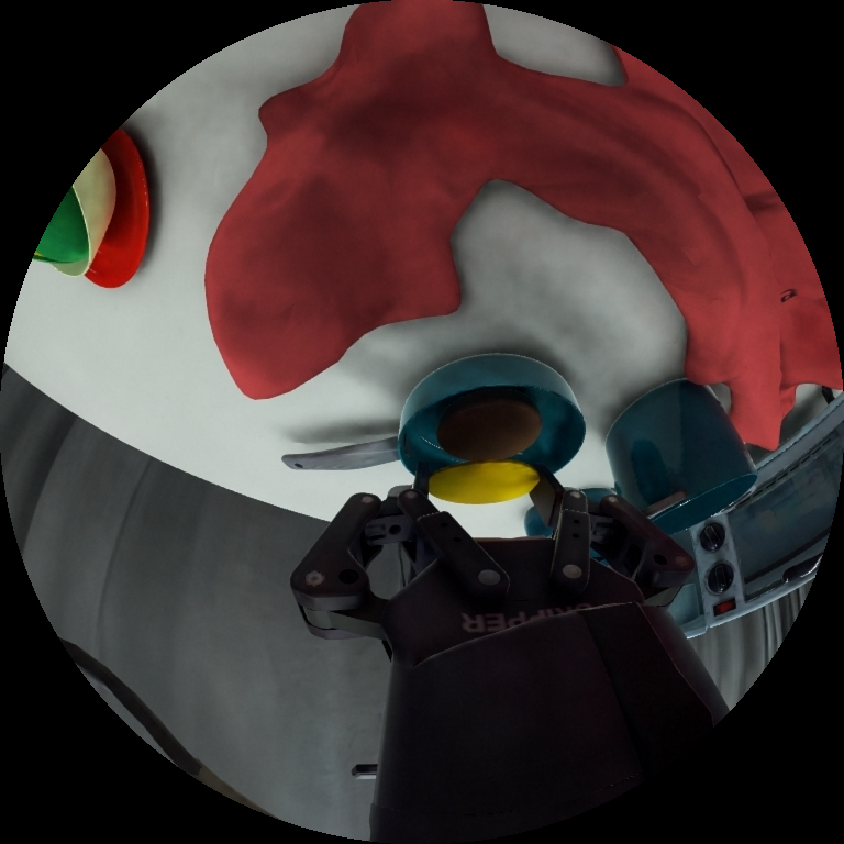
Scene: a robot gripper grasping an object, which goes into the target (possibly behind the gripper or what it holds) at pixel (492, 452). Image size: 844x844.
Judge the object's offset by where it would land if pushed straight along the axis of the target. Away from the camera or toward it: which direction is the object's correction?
Toward the camera.

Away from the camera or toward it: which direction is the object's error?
Away from the camera.

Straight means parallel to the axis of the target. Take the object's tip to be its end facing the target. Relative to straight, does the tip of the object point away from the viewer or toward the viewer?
toward

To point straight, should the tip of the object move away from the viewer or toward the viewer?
away

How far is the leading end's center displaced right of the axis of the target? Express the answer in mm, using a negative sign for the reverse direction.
-8

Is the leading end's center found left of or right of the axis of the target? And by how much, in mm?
left, 8 mm
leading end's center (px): (482, 483)
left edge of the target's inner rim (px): (402, 461)
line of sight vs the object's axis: 68.8 degrees
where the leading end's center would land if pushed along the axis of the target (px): (480, 457)
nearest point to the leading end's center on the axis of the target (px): (495, 478)
